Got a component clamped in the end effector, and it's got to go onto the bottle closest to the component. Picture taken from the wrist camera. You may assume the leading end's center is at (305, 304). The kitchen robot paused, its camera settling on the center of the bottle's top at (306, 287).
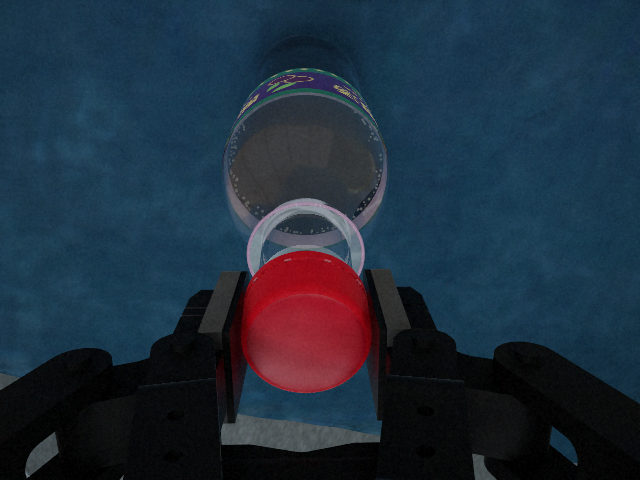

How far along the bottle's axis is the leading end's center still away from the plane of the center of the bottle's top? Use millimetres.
5 mm

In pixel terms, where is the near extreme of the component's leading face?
(306, 250)

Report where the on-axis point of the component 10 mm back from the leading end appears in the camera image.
(306, 327)

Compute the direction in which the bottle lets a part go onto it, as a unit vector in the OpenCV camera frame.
[-0.02, -0.45, 0.89]

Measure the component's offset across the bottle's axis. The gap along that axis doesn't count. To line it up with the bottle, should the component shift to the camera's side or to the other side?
the camera's side

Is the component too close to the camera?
No.

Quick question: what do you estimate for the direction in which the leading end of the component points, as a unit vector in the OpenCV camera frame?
[-0.03, -0.44, 0.90]

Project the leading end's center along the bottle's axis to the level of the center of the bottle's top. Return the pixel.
(305, 293)

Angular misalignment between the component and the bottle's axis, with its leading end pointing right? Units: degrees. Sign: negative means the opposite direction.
-1
